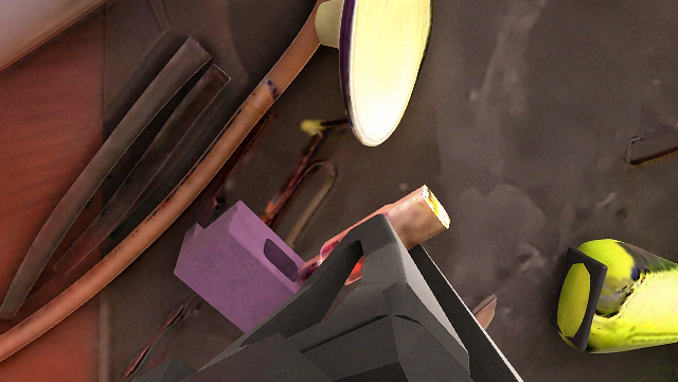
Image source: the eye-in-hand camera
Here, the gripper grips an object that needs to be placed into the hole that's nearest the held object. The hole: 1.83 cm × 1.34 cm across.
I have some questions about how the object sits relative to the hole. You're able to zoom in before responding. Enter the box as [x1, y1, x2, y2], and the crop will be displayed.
[200, 152, 430, 382]
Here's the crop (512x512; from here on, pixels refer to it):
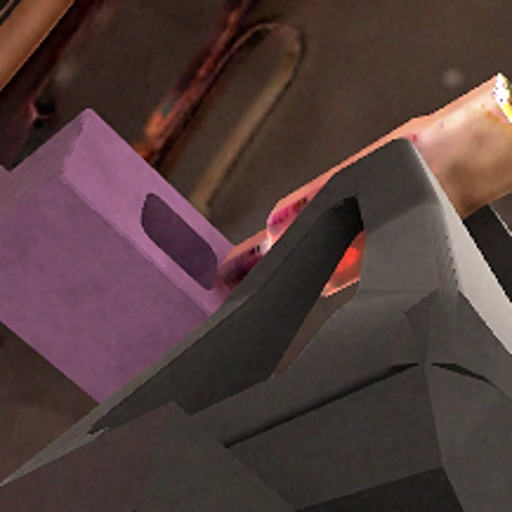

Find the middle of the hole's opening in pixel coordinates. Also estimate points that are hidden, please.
(180, 241)

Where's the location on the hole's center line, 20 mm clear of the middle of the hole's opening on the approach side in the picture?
(267, 174)

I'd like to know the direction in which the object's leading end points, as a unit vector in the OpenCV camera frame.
[-0.74, 0.50, 0.45]

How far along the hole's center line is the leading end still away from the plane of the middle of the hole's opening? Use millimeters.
3 mm

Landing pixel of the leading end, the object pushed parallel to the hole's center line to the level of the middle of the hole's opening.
(233, 289)

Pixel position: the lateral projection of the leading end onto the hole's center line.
(192, 232)

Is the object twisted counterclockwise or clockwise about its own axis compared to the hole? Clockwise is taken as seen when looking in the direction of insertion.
Clockwise

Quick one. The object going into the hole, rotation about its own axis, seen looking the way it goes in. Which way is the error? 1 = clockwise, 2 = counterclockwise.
1

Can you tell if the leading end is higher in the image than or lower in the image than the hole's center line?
Lower

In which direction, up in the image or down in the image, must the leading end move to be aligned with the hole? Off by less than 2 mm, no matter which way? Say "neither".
Up

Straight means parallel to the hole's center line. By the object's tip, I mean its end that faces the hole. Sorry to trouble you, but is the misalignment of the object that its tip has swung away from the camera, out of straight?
Yes

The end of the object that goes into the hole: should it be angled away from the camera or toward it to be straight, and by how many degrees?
Toward the camera, 11°

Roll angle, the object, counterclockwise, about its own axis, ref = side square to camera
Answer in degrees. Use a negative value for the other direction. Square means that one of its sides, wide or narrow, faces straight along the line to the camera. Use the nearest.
17

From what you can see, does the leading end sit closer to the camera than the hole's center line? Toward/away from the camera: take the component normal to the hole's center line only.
No

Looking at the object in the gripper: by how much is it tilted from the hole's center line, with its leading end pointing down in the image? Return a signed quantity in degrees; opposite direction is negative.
-4

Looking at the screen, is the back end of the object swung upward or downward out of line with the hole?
downward

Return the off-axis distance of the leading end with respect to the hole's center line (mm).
14 mm
